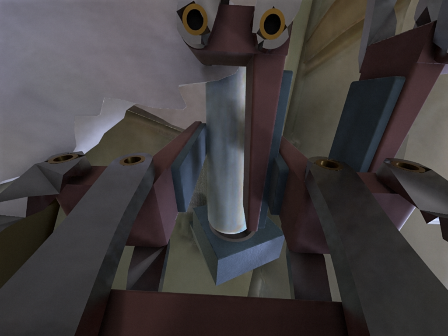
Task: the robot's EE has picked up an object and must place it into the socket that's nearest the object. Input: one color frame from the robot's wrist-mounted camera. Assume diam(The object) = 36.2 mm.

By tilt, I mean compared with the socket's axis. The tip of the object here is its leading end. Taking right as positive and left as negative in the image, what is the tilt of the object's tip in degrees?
4°

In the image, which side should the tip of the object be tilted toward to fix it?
Left

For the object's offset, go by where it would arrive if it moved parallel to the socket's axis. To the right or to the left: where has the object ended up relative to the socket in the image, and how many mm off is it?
To the left, 2.6 mm

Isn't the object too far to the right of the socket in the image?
No

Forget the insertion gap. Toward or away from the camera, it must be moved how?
Away from the camera

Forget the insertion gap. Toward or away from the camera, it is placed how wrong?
Too much toward the camera
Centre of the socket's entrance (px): (232, 222)
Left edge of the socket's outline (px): (212, 220)
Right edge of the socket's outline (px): (253, 225)
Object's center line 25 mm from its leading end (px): (230, 192)
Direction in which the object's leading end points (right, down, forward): [0.01, 0.92, 0.39]
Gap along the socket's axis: 12.4 mm
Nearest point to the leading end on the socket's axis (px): (234, 211)
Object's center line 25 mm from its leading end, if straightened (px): (232, 193)
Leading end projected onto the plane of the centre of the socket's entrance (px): (228, 230)
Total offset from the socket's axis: 10.3 mm
